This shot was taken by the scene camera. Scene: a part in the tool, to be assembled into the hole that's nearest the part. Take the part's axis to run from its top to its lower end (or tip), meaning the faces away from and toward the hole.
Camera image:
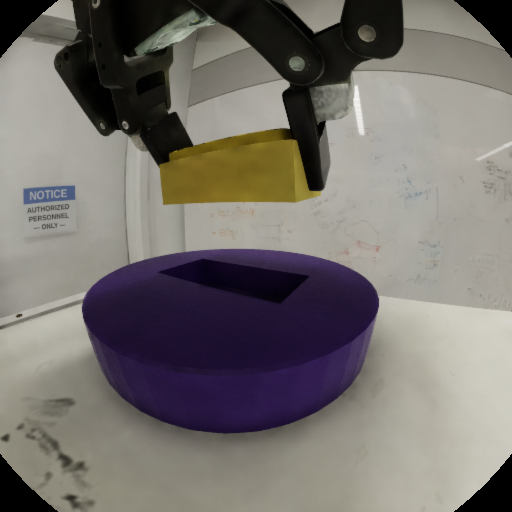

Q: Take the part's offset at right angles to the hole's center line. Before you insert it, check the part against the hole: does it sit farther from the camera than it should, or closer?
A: Closer
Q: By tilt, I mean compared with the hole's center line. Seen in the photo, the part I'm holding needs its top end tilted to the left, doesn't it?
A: No
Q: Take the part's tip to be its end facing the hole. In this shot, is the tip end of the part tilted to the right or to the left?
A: It's tilted to the right.
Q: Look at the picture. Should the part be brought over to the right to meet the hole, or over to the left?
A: left
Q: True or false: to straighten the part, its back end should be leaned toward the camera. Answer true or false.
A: false
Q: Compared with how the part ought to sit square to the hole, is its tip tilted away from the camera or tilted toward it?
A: Away from the camera
